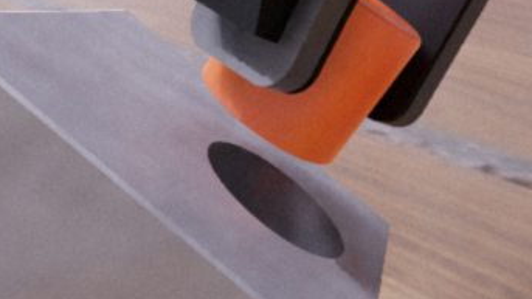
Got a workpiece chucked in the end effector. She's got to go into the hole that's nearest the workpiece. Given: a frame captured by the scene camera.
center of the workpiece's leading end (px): (268, 113)
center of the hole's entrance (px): (276, 197)
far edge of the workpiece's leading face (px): (283, 99)
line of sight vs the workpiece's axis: 74°
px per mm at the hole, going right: 6.0
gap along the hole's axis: 9 mm
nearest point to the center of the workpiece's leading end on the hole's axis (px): (309, 158)
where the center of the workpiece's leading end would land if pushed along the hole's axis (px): (238, 152)
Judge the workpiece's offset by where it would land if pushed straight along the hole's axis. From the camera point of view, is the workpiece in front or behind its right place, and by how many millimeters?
Behind, 6 mm
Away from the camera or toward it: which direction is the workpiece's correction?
Toward the camera.
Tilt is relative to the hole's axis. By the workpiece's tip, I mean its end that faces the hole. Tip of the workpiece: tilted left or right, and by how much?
Right by 2°
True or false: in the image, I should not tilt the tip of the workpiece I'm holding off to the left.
False
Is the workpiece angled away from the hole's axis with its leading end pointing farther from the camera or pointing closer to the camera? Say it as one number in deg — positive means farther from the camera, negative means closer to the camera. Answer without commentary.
+3
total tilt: 3°
